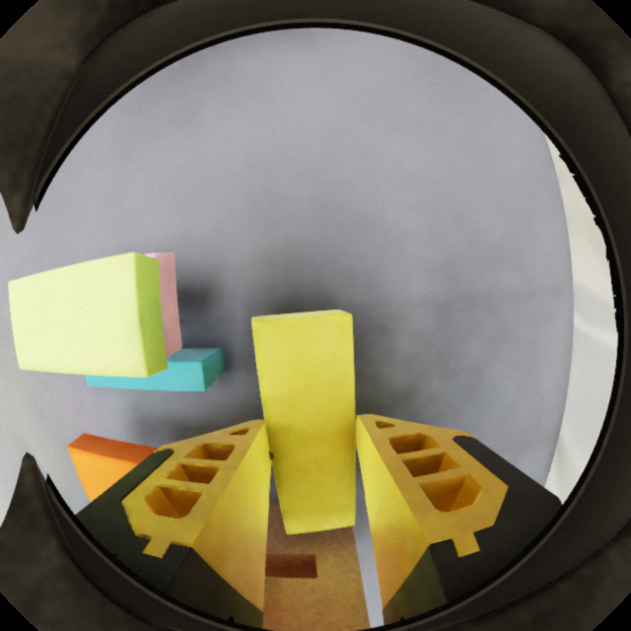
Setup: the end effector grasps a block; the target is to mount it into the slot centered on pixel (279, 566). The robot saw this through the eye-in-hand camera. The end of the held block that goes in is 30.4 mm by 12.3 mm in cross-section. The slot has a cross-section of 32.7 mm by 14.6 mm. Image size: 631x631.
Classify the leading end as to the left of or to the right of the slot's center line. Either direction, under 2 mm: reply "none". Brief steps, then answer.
Leading end at (318, 523), slot at (279, 566)
Gap along the axis ≈ 16.2 mm
Pushed straight in, it lands at (320, 544)
Its miss has a component of 43.2 px to the right
Scale that way ≈ 2.2 px/mm
Offset = 43.2 / 2.2 = 19.6 mm
So: Right
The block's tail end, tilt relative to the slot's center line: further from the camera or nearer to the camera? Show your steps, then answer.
Leading end at (318, 523)
50 mm back along its center line: (309, 434)
If it were straight, that would be at (311, 430)
The difference has a component of 3.7 px nearer to the camera
At about 1.35 px/mm, that's 3.7 / 1.35 = 2.7 mm
Its tail end leans asin(2.7 / 50) = 3° that way, so its leading end points further from the camera
So: Nearer
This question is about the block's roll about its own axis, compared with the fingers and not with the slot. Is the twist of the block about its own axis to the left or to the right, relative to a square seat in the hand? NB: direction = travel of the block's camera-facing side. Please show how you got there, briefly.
Across its leading end, its midline runs from (284, 528) to (351, 516)
Square in the fingers, that would run from (284, 524) to (352, 520)
So it's rolled about 9° to the right
So: Right
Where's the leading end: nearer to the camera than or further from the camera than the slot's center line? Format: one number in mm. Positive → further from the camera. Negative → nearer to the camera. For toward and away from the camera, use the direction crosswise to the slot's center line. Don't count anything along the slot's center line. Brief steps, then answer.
Leading end at (318, 523), slot at (279, 566)
Gap along the axis ≈ 16.2 mm
Pushed straight in, it lands at (320, 544)
Its miss has a component of 17.2 px further from the camera
Scale that way ≈ 1.58 px/mm
Offset = 17.2 / 1.58 = 10.9 mm
So: 10.9
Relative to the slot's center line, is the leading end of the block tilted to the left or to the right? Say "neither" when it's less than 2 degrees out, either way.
neither
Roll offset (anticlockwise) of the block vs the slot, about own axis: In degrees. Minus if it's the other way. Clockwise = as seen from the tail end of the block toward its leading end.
9
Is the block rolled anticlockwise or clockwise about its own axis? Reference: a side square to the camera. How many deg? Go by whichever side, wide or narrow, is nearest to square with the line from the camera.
Anticlockwise, 6 degrees
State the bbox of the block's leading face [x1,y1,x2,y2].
[283, 509, 355, 535]
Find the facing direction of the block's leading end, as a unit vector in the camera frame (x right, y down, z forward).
[0.07, 0.98, 0.16]
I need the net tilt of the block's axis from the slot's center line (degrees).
3 degrees
